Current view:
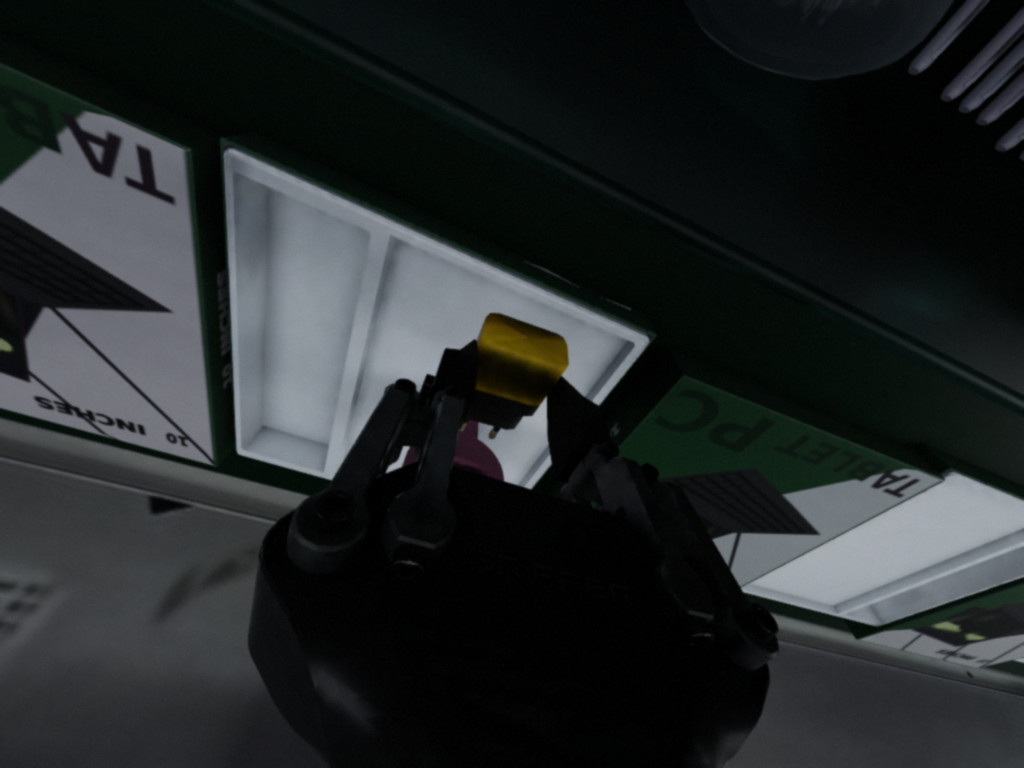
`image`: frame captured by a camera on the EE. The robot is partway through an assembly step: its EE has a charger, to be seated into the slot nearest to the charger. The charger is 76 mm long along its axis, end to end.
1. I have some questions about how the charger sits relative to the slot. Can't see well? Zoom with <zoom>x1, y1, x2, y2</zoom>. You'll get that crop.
<zoom>350, 300, 590, 540</zoom>
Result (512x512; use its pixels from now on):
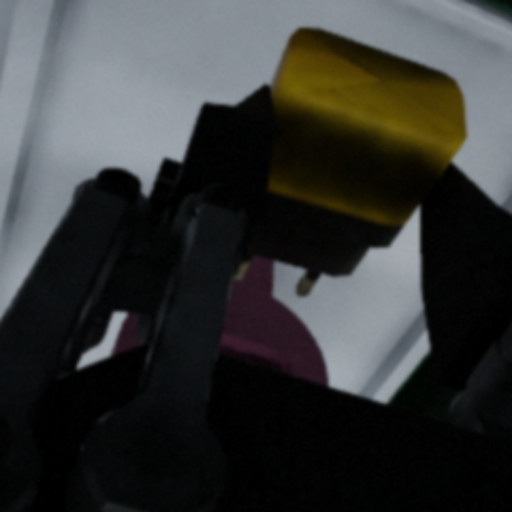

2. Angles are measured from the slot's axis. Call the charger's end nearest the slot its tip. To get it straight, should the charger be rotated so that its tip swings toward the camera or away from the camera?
Toward the camera

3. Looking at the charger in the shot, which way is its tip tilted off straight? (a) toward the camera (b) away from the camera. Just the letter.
b

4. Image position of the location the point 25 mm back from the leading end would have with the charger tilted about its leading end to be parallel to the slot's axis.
(302, 220)

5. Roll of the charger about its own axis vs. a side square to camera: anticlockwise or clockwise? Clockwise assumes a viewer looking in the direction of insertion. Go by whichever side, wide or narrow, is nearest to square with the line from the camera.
Anticlockwise

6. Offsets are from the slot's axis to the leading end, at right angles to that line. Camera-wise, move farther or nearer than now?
Nearer

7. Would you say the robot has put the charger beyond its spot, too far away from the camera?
Yes

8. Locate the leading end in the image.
(267, 285)

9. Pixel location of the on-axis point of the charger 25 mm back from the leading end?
(298, 230)

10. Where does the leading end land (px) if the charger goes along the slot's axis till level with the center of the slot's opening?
(231, 353)

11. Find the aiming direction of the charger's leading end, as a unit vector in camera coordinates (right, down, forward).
[-0.36, 0.62, 0.69]

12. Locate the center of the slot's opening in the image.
(228, 360)

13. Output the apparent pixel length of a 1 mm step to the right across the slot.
3.5
